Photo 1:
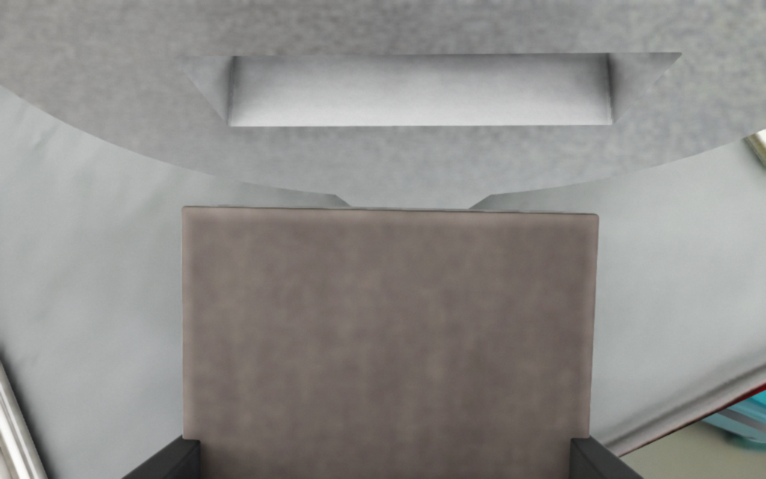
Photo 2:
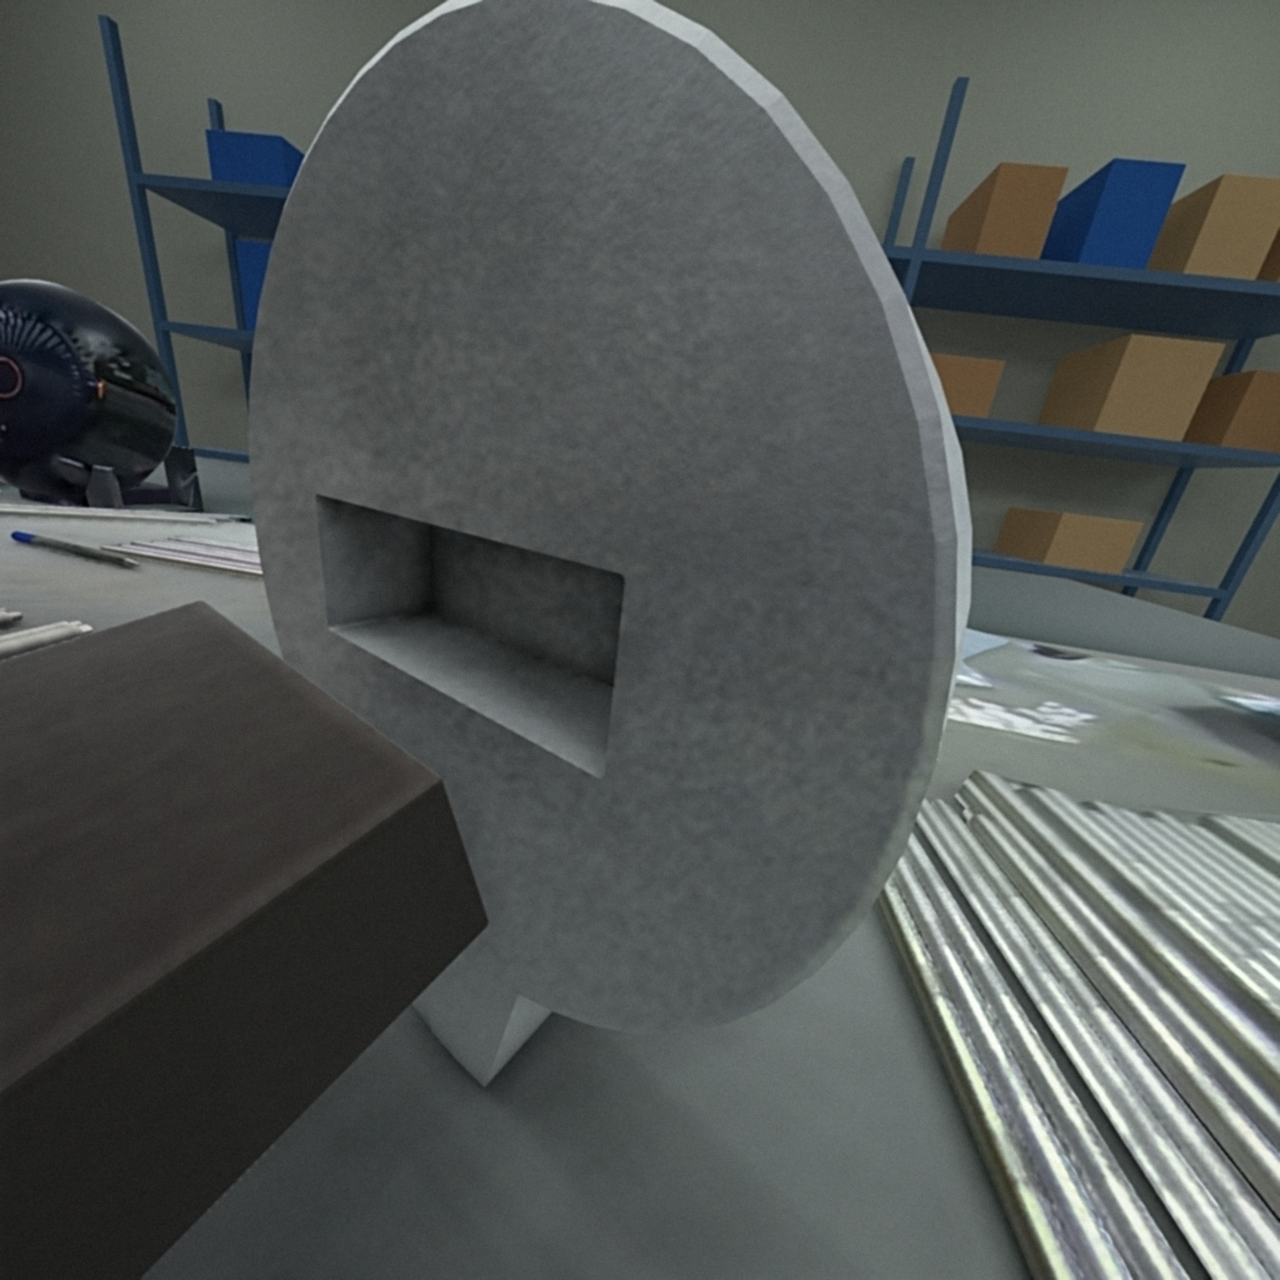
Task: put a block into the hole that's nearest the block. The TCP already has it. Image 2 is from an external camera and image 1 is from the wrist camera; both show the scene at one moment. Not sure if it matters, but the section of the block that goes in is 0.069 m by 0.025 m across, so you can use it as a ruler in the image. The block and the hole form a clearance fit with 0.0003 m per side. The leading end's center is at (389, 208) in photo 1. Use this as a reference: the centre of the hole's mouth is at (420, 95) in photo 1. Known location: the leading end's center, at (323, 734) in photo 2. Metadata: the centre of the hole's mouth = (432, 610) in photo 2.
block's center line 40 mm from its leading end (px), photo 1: (385, 417)
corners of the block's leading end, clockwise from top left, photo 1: (179, 205), (226, 204), (557, 210), (601, 213)
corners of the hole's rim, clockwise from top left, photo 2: (314, 493), (625, 574), (603, 781), (328, 629)
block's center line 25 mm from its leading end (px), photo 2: (88, 860)
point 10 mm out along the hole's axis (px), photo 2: (364, 622)
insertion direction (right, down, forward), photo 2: [0.57, -0.21, 0.79]
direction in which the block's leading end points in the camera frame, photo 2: [0.60, -0.43, 0.68]
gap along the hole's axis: 14.3 mm
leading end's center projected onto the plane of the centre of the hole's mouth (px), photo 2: (416, 703)
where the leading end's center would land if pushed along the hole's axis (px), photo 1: (389, 135)
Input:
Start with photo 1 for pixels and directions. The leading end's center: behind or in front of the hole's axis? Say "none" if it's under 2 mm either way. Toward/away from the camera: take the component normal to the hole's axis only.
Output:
behind
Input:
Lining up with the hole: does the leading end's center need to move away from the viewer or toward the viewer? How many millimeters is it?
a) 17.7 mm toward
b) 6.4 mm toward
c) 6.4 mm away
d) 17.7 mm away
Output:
a
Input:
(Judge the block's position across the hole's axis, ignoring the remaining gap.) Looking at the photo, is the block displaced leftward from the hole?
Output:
Yes
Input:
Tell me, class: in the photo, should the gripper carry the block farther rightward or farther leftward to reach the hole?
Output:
It should carry it farther rightward.
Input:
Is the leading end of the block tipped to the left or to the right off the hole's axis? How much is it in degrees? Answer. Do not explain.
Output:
right, 1°
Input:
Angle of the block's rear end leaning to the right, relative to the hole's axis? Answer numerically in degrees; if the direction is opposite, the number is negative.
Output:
-1
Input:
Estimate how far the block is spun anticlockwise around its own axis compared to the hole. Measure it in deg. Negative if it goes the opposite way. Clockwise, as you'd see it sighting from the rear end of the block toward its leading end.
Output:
-1
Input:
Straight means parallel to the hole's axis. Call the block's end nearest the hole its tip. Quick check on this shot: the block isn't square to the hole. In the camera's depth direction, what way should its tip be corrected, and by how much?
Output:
Away from the camera, 14°
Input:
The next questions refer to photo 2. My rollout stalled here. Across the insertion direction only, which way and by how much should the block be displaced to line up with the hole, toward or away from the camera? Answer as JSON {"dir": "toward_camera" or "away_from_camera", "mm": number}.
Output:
{"dir": "toward_camera", "mm": 12.4}
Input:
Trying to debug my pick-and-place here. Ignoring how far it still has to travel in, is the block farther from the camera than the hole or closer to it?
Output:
Farther
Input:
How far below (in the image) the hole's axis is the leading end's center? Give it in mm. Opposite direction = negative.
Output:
13.7
